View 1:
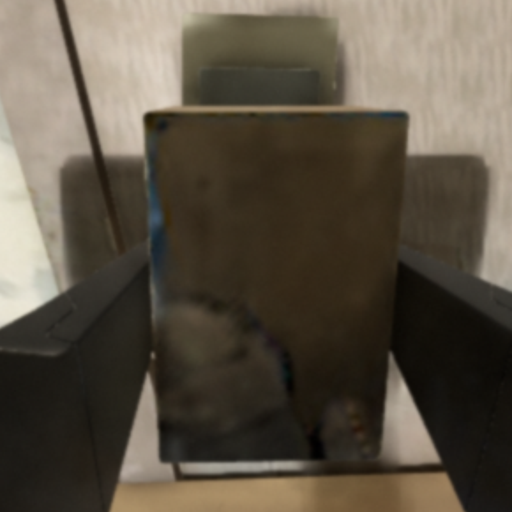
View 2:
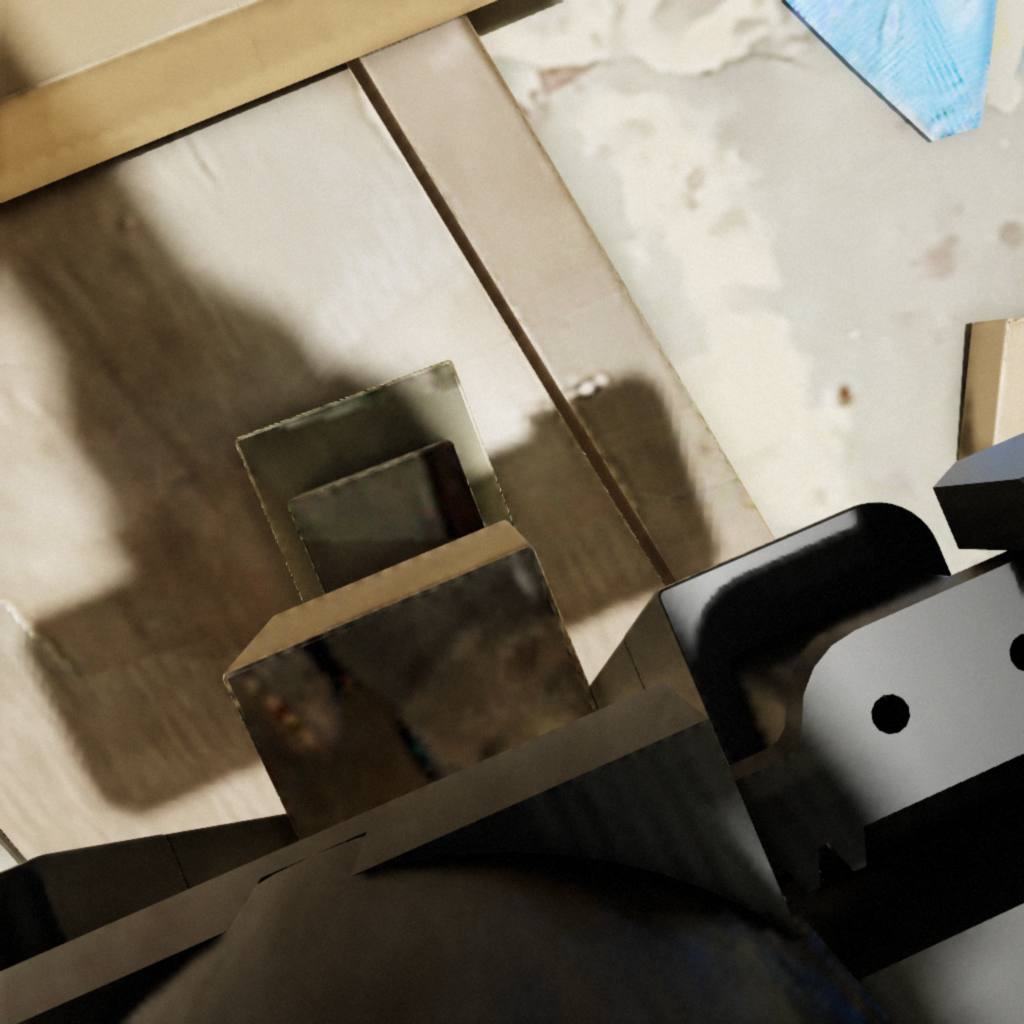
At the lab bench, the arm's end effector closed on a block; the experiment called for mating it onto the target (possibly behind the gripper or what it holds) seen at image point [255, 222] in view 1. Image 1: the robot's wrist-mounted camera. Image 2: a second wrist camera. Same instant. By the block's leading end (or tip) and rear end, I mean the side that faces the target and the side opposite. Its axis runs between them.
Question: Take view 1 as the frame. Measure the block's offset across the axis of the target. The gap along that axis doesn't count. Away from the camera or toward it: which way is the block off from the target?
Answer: toward
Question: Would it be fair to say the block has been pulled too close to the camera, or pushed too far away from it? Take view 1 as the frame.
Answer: pulled
